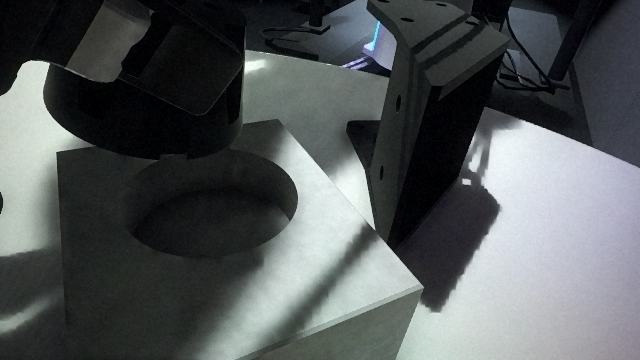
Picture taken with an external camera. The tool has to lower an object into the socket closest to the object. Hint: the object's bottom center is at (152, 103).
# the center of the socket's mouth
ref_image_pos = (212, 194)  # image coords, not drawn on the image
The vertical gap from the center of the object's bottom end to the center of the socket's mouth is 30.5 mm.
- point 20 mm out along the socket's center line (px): (210, 148)

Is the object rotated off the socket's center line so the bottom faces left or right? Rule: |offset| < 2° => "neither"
left

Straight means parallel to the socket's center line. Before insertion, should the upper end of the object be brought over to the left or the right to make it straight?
left
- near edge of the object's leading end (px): (151, 159)

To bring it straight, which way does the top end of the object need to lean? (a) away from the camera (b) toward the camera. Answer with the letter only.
a

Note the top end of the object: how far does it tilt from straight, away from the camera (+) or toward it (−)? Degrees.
-5°
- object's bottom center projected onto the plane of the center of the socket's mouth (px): (163, 174)
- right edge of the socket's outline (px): (295, 185)

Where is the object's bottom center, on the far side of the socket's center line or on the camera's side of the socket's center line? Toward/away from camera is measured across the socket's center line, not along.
far side

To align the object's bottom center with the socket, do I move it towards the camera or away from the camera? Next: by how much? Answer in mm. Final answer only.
15 mm towards
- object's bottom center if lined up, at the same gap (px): (208, 121)
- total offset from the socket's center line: 23 mm
